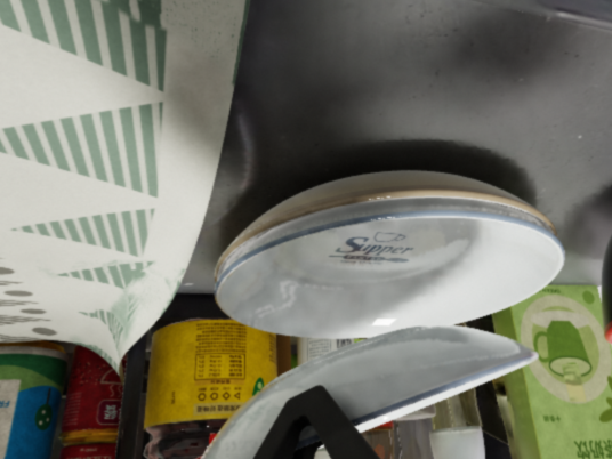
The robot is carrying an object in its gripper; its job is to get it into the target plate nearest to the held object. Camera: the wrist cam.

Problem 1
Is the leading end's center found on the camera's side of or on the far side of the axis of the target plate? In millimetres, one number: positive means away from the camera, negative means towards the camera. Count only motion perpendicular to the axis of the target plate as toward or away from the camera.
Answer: -26.2

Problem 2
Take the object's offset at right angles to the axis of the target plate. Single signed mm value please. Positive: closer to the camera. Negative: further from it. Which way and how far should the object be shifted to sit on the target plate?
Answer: -26.2

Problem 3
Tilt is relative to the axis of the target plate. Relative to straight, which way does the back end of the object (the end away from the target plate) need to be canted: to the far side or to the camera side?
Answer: Camera side

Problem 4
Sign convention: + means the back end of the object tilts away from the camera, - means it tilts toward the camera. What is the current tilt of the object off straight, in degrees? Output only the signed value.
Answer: +4

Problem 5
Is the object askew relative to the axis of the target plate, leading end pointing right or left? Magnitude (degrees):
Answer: Left, 15°

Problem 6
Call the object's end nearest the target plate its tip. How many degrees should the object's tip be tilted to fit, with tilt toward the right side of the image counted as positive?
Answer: 15°

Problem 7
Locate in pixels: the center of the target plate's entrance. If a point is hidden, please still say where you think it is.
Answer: (386, 295)

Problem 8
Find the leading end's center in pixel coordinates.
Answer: (347, 362)

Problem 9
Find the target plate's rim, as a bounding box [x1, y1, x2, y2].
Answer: [222, 218, 558, 337]

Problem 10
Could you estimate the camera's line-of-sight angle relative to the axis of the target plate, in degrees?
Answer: 72°

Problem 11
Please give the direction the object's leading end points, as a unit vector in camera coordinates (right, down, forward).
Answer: [-0.33, -0.86, 0.39]

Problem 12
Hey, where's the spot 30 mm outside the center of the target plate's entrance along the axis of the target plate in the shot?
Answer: (393, 346)

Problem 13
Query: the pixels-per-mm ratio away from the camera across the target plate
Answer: 0.5

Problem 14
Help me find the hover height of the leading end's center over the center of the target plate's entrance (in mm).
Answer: 41.5 mm

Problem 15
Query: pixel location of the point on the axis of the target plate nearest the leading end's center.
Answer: (396, 367)

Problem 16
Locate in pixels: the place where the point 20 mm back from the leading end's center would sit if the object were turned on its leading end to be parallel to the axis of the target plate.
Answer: (350, 404)

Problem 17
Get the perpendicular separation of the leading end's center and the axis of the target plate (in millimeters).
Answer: 36.4 mm
